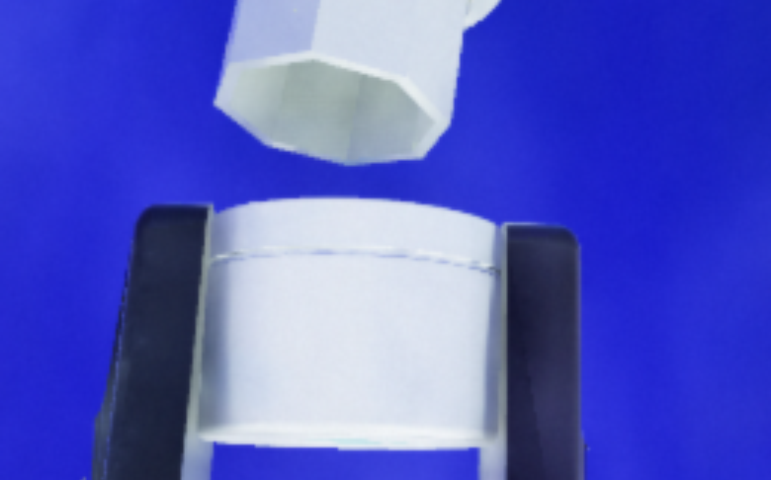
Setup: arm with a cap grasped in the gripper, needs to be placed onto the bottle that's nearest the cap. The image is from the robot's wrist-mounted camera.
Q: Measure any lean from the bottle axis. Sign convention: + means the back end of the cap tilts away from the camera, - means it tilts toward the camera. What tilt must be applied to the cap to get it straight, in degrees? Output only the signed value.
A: -9
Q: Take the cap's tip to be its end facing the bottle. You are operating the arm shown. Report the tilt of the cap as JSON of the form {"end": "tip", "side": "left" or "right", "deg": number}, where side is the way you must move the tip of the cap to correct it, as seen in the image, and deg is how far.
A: {"end": "tip", "side": "right", "deg": 7}
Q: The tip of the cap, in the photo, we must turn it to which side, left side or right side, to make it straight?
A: right
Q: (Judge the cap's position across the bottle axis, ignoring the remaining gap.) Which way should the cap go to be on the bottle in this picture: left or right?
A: left
